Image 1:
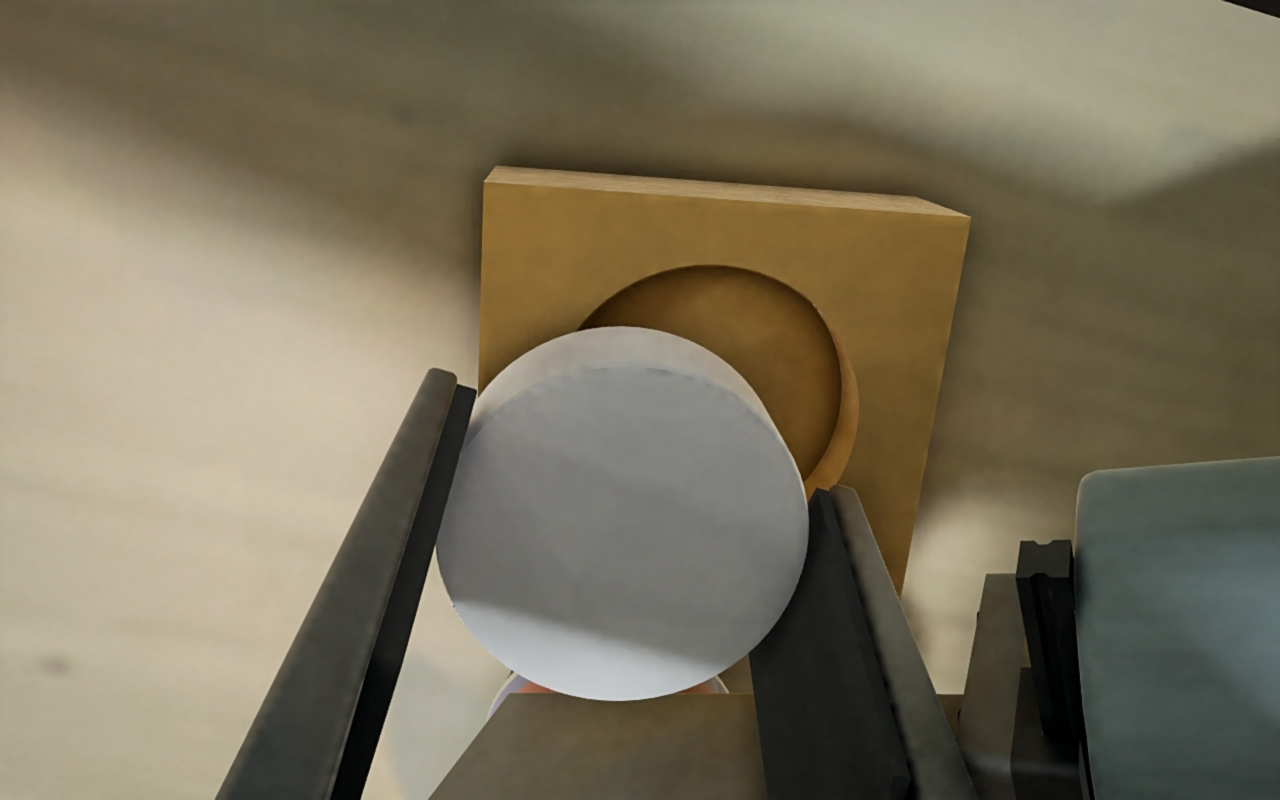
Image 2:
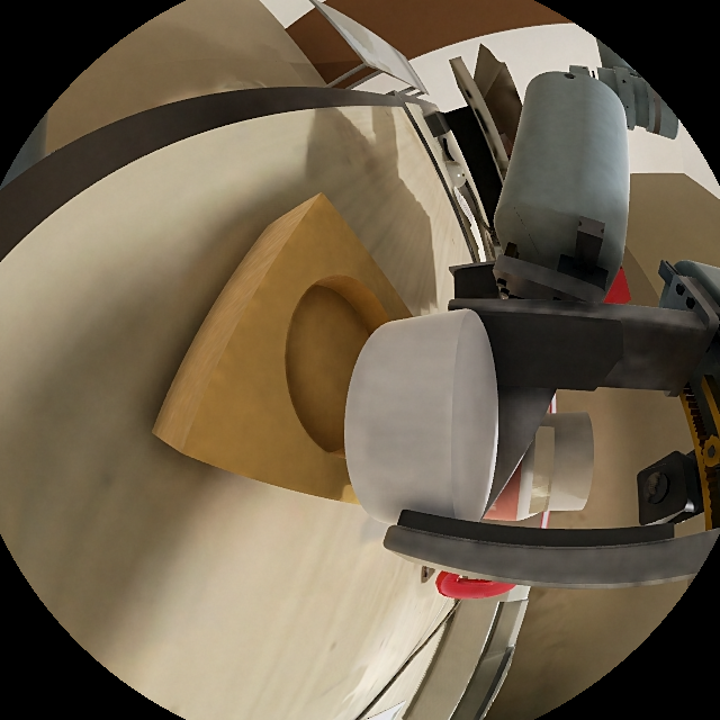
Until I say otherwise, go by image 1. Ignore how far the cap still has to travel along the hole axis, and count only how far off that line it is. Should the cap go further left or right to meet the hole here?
right
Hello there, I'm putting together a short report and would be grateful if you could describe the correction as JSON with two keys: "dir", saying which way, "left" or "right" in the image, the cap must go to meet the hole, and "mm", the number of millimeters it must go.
{"dir": "right", "mm": 16}
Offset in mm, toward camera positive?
-1 mm
